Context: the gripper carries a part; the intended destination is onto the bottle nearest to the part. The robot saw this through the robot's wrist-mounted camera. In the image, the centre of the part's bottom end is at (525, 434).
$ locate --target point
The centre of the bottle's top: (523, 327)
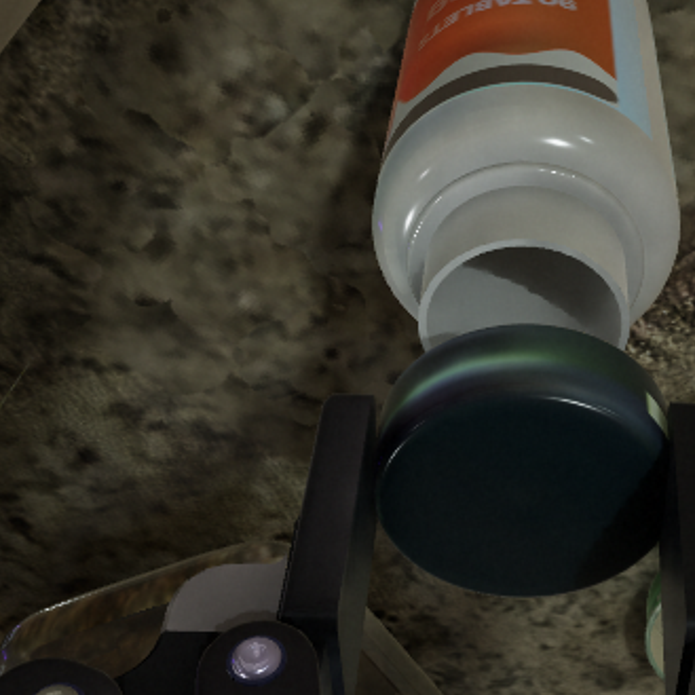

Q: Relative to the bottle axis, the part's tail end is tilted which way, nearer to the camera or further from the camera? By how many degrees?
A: further, 1°

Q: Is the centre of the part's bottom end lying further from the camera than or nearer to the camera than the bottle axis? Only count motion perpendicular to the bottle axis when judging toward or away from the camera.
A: further

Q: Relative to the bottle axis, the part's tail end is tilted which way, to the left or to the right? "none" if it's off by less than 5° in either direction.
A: none

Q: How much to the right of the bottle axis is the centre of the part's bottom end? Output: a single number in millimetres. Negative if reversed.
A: 1

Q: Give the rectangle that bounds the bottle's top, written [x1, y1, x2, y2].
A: [417, 238, 630, 406]

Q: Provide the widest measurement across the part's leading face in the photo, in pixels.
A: 290 px

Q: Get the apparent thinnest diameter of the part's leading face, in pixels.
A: 209 px

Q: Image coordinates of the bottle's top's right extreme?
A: (630, 329)

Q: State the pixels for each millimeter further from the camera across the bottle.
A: 5.3

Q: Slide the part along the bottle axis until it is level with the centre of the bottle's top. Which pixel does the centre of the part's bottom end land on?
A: (527, 345)

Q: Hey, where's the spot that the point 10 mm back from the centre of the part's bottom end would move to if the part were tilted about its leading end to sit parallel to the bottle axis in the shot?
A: (524, 486)
